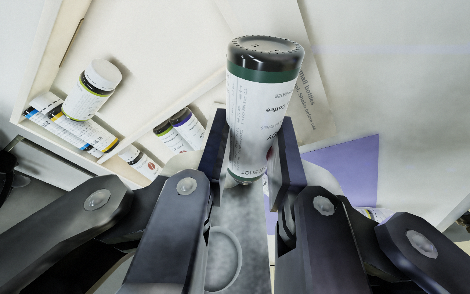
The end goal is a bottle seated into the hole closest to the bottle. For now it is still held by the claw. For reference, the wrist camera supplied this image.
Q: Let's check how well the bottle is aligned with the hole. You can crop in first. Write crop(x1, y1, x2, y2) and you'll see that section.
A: crop(150, 0, 380, 230)
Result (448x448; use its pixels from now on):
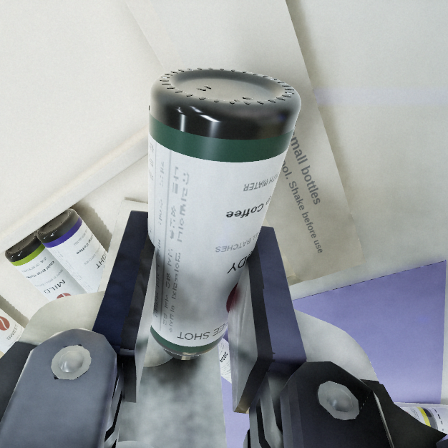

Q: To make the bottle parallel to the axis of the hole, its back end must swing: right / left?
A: right

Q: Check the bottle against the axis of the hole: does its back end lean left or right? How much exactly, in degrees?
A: left, 6.9°

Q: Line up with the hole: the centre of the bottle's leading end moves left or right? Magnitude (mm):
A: left, 12 mm

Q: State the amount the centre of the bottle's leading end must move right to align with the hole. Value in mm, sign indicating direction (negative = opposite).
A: -12
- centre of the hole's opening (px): (146, 333)
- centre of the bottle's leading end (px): (183, 337)
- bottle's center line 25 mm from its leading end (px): (192, 285)
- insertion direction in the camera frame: [-0.17, 0.66, 0.73]
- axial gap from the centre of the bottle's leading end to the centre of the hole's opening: 3 mm
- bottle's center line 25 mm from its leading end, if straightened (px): (204, 286)
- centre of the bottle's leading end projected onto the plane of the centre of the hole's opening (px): (182, 342)
